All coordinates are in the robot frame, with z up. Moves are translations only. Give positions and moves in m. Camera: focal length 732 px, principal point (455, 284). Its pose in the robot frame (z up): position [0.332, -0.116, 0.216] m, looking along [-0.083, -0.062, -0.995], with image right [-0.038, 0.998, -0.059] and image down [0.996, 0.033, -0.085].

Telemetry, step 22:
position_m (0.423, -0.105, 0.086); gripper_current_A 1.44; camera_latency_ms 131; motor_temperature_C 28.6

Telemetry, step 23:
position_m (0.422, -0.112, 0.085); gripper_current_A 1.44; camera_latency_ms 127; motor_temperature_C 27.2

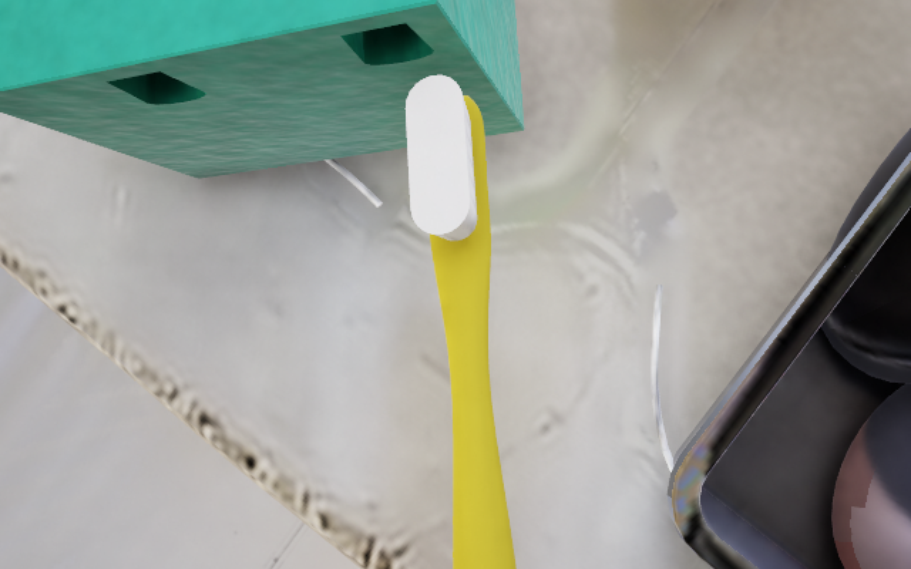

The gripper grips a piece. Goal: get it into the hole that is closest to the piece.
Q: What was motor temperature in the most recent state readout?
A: 27.2 C

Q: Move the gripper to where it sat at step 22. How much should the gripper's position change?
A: (0.001, 0.007, 0.001)

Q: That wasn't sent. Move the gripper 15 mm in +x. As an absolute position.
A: (0.437, -0.112, 0.085)
